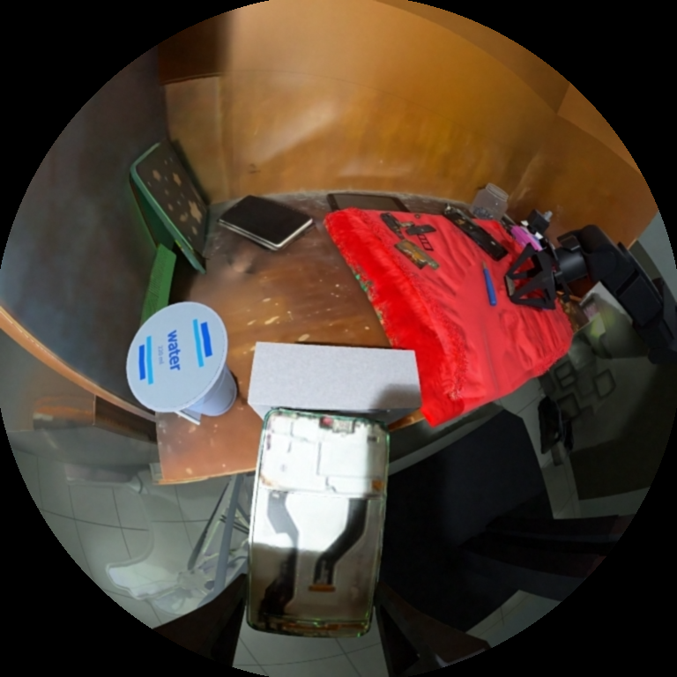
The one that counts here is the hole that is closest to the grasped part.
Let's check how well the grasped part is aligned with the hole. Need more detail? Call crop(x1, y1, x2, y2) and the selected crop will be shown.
crop(140, 380, 430, 670)
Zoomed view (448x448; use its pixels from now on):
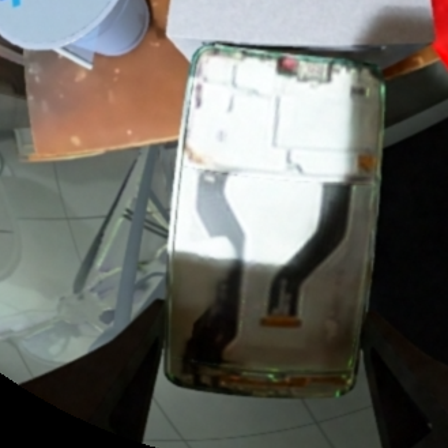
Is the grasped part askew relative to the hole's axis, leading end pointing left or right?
right
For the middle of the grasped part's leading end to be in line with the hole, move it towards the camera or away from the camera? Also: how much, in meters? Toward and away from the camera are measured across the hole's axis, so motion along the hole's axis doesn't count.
Can't tell exactly from this view: probably between 0.0010 m towards and 0.0100 m away. A closer look or another angle would help.
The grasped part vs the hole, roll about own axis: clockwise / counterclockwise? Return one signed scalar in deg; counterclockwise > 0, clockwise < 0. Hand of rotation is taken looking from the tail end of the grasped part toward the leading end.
1
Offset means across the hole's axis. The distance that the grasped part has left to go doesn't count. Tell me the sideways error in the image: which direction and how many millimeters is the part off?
Left, 1.8 mm
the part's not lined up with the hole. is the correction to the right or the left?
to the right
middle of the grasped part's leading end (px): x=290, y=54
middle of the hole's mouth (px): x=295, y=48
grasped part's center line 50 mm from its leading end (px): x=278, y=189
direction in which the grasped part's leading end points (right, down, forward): [0.08, -0.86, 0.50]
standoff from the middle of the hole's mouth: 0.0040 m
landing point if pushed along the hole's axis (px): x=290, y=44
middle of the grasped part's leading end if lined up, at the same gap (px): x=295, y=58
